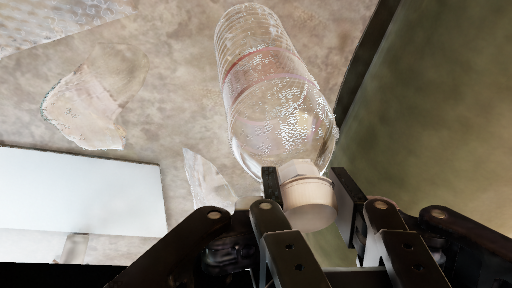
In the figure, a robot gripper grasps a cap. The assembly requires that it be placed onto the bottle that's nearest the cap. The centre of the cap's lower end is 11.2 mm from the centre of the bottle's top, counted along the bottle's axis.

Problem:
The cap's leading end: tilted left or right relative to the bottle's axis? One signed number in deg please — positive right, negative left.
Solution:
5.5
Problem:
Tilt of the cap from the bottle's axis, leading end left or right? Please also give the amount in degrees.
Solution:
Right, 5.5 degrees
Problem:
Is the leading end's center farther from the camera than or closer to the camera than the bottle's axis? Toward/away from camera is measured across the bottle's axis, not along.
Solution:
Closer
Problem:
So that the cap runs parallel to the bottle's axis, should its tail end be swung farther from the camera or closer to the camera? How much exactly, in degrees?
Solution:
Closer, 6.0 degrees
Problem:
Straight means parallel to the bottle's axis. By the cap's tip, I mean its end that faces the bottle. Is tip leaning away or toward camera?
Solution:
toward
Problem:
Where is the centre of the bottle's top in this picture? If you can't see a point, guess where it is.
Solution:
[300, 190]
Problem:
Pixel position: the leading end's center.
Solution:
[303, 193]
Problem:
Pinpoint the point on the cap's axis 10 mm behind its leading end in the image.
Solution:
[307, 211]
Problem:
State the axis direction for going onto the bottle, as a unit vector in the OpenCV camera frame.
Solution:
[-0.15, -0.65, 0.75]
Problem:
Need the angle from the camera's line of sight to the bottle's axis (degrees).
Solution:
51.1 degrees
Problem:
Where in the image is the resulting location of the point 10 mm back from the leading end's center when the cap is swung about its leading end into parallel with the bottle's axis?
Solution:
[309, 210]
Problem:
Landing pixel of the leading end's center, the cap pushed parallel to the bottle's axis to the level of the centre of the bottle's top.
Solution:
[297, 176]
